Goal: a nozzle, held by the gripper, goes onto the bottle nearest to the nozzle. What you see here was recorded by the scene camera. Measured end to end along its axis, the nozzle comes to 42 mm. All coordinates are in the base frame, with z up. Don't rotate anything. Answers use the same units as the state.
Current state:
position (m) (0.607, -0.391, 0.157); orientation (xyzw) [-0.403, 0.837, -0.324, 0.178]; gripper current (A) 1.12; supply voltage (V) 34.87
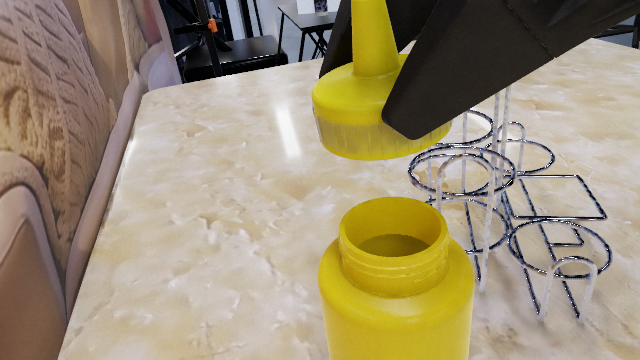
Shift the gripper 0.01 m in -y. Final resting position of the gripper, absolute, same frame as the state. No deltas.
(0.607, -0.401, 0.157)

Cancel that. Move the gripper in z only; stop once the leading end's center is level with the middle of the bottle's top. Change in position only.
(0.000, 0.000, -0.023)
